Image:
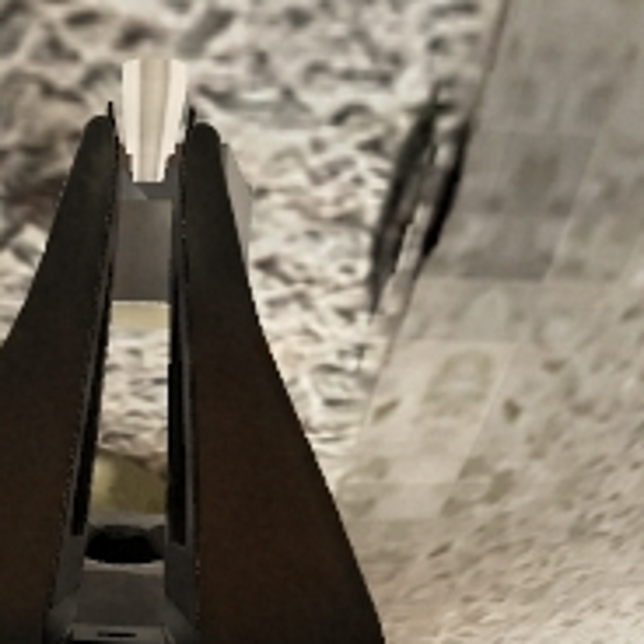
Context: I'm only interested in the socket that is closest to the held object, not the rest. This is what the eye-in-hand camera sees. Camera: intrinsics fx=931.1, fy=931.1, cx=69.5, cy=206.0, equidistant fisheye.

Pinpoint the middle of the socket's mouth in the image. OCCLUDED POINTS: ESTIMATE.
[150, 183]
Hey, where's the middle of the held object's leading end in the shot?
[147, 174]
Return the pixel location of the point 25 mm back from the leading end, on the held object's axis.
[149, 145]
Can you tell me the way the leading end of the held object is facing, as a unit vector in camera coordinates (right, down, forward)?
[0.07, 0.15, 0.99]
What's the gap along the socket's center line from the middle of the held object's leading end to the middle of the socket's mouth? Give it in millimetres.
0.9 mm
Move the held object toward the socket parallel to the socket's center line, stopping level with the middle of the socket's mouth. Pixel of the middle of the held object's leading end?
[148, 175]
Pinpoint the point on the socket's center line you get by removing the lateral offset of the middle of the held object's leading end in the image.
[149, 182]
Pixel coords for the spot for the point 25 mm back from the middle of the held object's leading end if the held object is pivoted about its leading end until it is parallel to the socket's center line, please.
[114, 131]
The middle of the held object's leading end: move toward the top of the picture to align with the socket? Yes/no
no
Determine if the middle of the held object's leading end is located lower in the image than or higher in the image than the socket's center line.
higher
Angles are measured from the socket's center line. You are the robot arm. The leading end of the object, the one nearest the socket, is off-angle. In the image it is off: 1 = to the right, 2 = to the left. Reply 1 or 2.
2
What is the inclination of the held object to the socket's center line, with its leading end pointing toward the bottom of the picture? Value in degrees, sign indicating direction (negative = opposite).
-6
